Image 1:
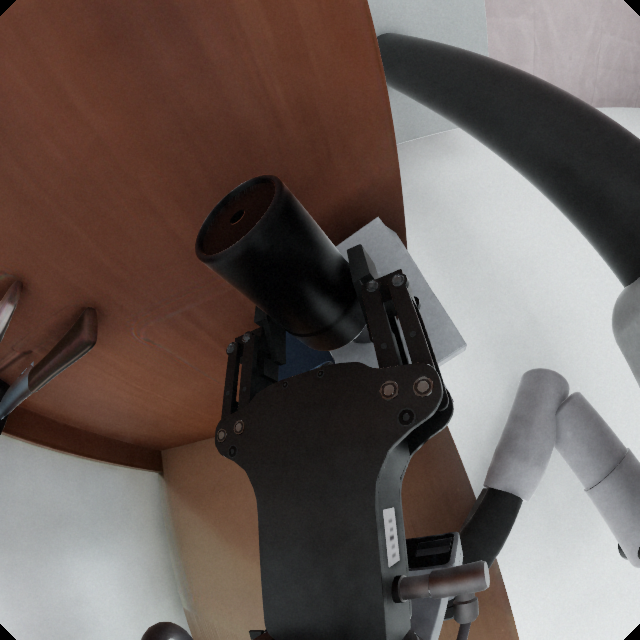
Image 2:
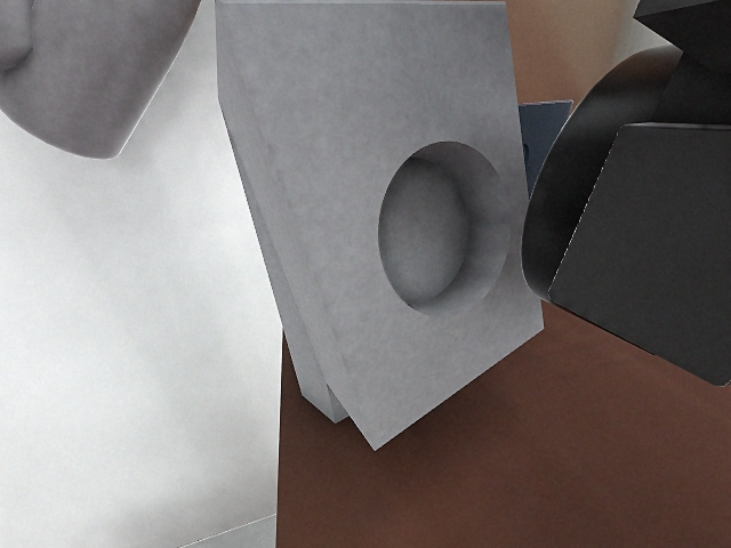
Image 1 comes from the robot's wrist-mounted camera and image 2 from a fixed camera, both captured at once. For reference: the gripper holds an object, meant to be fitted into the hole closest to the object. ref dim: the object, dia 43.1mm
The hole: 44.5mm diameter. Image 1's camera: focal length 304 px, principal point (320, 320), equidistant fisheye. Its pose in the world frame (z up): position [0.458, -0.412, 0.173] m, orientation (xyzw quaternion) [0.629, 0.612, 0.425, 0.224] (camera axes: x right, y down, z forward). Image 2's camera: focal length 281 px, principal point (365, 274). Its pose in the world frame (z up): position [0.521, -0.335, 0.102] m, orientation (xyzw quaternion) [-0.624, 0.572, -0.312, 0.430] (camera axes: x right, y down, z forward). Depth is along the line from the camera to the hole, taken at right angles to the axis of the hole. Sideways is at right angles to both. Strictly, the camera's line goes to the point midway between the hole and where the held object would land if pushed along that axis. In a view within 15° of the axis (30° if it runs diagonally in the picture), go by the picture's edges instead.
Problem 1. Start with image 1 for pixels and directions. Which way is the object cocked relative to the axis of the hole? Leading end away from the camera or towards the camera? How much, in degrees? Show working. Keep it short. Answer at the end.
Leading end at (332, 311)
50 mm back along its center line: (274, 254)
If it were straight, that would be at (278, 285)
The difference has a component of 22.5 px away from the camera
At about 2.03 px/mm, that's 22.5 / 2.03 = 11.1 mm
Its rear end leans asin(11.1 / 50) = 13° that way, so its leading end points towards the camera
So: Towards, 13 degrees

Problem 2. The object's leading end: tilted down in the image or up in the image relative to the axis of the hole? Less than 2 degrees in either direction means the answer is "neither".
Down

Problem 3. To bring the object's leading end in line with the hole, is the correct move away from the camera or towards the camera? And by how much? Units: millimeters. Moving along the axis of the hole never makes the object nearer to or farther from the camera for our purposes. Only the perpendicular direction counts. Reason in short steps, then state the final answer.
Image 1: leading end at (332, 311), hole at (363, 305)
Image 2: leading end at (601, 195), hole at (453, 233)
Let g be the gap along the axis, d the offset away from image 1's camera, and s the offset downward in image 1
s ≈ 11.6 mm
In image 1 it looks 11.1 mm out along the axis: 0.37 g + 0.93 d - 0.08 s = 11.1
In image 2 it looks 25.9 mm out along the axis: 0.7 g + 0.51 d + 0.51 s = 25.9
Solving: g = 26.9 mm, d = 2.2 mm
So: Towards, 2.2 mm

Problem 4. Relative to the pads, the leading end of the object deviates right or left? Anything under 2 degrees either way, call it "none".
none

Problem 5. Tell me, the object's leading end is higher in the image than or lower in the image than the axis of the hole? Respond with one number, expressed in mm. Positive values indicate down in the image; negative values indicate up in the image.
11.6

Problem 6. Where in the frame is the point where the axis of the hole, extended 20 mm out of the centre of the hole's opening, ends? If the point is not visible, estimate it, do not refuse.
(352, 297)

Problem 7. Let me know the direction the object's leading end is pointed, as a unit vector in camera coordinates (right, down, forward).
[0.48, 0.43, 0.76]

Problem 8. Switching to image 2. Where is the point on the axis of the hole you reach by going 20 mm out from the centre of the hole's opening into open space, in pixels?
(528, 232)

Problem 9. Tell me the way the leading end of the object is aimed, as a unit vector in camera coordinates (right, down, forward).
[-0.45, -0.41, 0.79]

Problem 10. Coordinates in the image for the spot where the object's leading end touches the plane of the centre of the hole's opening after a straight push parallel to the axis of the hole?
(481, 208)

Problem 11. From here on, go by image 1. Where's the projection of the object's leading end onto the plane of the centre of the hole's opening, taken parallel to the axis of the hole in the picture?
(350, 320)
